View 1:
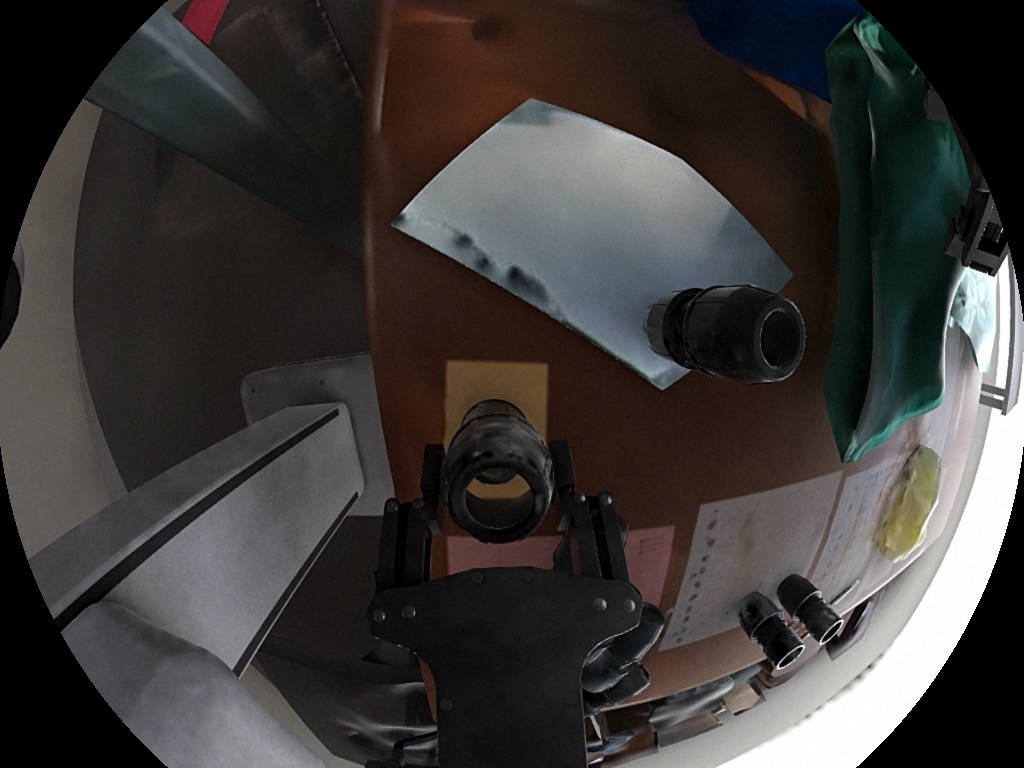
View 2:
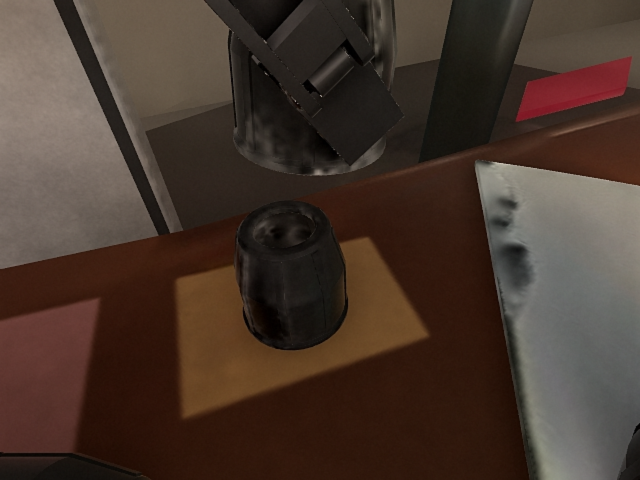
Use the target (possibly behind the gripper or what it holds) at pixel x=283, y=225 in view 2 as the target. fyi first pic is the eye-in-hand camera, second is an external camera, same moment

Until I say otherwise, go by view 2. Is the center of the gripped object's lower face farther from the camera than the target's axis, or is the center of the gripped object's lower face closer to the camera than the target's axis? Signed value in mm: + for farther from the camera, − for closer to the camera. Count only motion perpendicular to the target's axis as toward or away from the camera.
0

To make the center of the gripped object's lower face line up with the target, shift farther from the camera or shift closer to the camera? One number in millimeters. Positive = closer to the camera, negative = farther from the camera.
0

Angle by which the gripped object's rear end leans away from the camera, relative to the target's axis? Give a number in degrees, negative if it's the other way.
1
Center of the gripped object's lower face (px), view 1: [497, 462]
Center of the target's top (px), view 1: [493, 458]
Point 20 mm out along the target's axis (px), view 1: [493, 473]
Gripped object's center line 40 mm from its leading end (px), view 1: [498, 495]
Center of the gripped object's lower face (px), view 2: [310, 138]
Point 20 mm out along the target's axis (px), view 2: [276, 178]
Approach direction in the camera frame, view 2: [0.06, 0.75, 0.65]
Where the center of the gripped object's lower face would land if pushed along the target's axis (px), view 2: [316, 221]
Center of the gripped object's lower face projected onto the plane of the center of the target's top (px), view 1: [498, 438]
